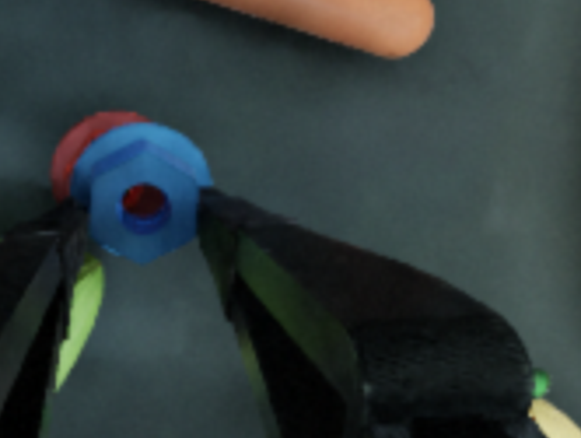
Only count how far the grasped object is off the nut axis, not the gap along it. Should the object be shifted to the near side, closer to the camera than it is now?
Yes
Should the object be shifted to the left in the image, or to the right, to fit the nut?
It should be shifted to the left.
